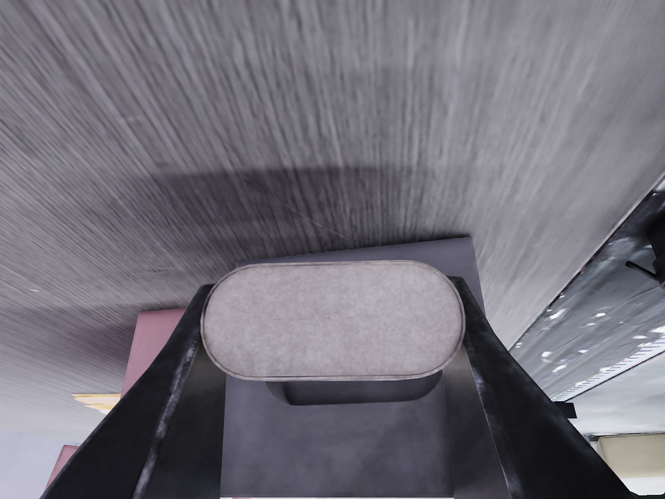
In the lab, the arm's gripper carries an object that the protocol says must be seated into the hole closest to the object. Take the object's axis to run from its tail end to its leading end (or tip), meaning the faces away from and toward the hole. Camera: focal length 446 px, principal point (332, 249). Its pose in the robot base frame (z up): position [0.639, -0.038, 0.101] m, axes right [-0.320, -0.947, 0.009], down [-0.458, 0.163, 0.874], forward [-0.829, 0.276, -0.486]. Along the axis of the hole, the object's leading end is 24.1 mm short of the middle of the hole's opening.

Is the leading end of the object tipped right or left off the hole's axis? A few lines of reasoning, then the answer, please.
Leading end at (337, 334)
30 mm back along its center line: (333, 324)
If it were straight, that would be at (317, 304)
The difference has a component of 15.4 px right
At about 3.24 px/mm, that's 15.4 / 3.24 = 4.8 mm
Its tail end leans asin(4.8 / 30) = 9° that way, so its leading end points left
Answer: Left
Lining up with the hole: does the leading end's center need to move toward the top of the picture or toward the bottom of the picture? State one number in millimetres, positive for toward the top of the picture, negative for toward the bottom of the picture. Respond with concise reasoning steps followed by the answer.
Leading end at (337, 334), hole at (350, 359)
Gap along the axis ≈ 24.1 mm
Pushed straight in, it lands at (349, 353)
Its miss has a component of 6.6 px toward the top of the picture
Scale that way ≈ 2.44 px/mm
Offset = 6.6 / 2.44 = 2.7 mm
Answer: -2.7
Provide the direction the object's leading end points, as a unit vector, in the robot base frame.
[-0.94, 0.26, -0.21]
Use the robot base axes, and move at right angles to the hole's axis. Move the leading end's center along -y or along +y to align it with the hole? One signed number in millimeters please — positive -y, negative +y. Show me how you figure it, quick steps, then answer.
Move right ≈ 0.1 mm, along [-0.11, -0.99, 0.01]
Move toward the bottom of the picture ≈ 2.7 mm, along [0.00, 0.01, 1.00]
y: 0.1 × -0.99 + 2.7 × 0.01 = -0.1 mm
Answer: 0.1
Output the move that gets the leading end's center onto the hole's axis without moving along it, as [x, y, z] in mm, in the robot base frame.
[0.0, -0.1, 2.7]
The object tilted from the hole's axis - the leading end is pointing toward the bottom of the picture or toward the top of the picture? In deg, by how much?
12° up
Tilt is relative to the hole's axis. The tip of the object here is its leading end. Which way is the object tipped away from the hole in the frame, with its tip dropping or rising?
rising
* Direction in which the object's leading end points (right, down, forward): [0.05, 0.29, 0.96]
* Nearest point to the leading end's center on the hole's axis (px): (338, 342)
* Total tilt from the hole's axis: 15°
